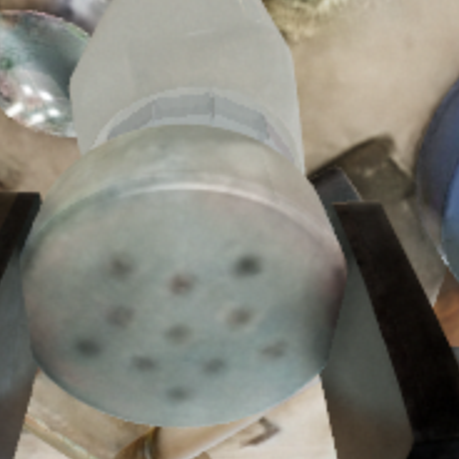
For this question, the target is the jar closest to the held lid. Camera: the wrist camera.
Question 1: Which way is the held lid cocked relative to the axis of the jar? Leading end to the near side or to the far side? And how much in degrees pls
Far side, 3°
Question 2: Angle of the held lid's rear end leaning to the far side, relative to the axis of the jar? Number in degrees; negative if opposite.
-3
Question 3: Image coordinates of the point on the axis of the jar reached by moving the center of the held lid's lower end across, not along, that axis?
(196, 269)
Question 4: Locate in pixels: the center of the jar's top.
(195, 213)
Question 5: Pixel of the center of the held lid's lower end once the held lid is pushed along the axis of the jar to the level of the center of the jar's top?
(181, 198)
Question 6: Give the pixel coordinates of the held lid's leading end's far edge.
(182, 359)
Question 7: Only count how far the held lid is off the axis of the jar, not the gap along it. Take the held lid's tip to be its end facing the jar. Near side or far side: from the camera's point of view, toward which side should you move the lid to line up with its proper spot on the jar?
Far side
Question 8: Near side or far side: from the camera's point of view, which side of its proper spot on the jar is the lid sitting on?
Near side
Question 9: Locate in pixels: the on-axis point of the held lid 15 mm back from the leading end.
(180, 324)
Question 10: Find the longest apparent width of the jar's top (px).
214 px
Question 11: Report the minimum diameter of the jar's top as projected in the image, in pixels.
178 px
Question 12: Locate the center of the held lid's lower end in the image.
(180, 254)
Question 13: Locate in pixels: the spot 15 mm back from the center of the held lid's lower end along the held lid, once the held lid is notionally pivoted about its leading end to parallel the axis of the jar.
(179, 329)
